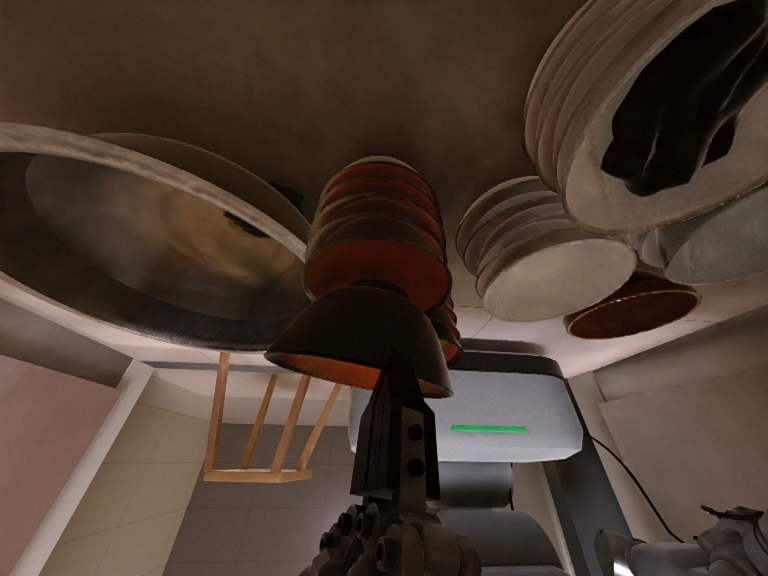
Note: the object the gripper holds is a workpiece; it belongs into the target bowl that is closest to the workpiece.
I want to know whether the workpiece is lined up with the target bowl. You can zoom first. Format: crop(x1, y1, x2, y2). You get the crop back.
crop(220, 110, 500, 390)
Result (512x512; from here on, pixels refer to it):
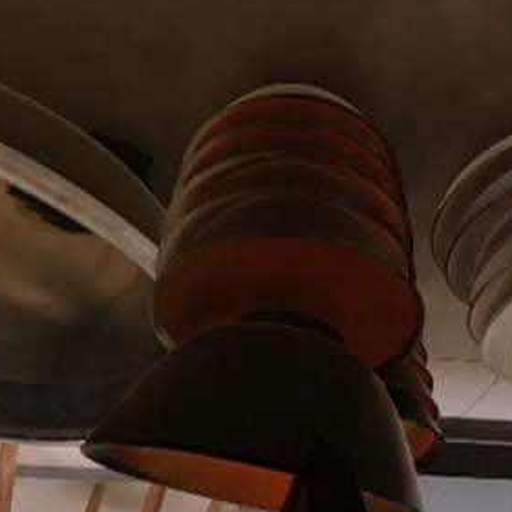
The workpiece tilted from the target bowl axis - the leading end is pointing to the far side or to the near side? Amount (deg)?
near side, 6°
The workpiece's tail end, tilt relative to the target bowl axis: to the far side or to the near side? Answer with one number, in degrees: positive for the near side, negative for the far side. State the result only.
-6
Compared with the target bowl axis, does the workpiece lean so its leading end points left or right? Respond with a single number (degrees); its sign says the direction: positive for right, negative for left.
+10
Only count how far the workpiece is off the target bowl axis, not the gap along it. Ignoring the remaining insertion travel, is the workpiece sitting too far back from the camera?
No.
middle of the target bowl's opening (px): (287,332)
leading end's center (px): (290,339)
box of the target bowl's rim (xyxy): [154, 236, 418, 391]
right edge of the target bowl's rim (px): (414,336)
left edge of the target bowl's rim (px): (157,328)
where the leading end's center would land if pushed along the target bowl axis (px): (290,325)
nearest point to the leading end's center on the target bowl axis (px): (286,346)
